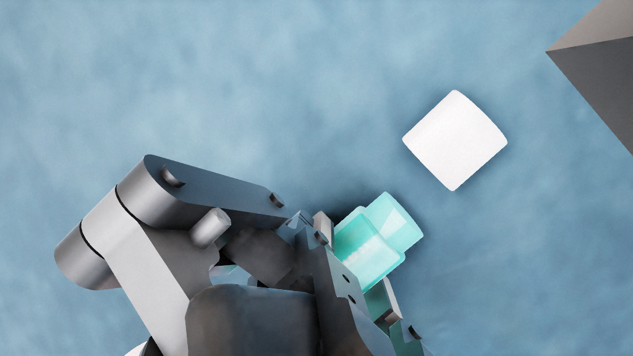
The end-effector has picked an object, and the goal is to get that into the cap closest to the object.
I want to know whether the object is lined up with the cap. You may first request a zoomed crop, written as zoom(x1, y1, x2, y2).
zoom(300, 50, 540, 290)
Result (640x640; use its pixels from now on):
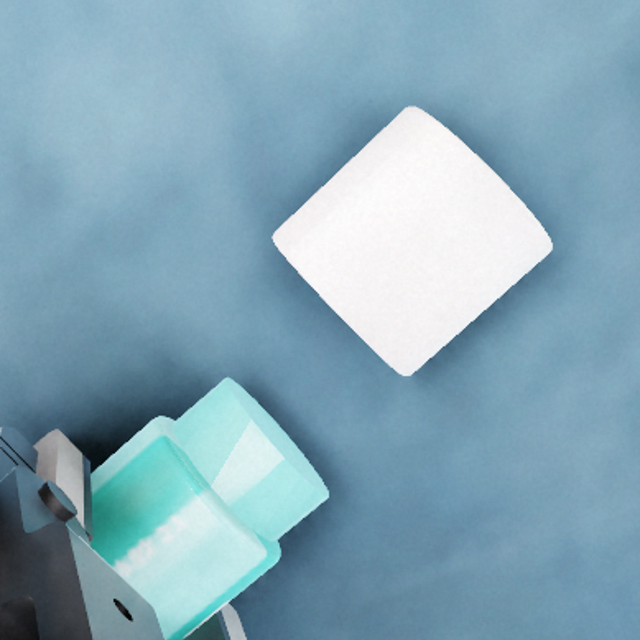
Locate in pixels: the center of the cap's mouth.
(337, 307)
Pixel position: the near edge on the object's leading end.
(271, 443)
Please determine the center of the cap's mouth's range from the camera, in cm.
16.7 cm
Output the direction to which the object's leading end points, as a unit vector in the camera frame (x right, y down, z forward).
[0.72, -0.66, -0.21]
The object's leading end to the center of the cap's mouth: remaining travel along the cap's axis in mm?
17 mm
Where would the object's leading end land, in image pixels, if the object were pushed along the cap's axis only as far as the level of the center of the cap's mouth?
(376, 347)
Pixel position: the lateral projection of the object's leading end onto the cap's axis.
(240, 395)
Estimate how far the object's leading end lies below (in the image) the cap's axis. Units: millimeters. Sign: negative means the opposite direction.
7
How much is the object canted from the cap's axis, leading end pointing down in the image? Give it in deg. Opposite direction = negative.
1
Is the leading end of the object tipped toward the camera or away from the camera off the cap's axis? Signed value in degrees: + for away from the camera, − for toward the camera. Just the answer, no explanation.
1
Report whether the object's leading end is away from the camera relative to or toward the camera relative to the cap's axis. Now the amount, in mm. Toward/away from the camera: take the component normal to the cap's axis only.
Can't tell exactly from this view: somewhere between 2 mm toward and 16 mm away. A closer look or another angle would help.
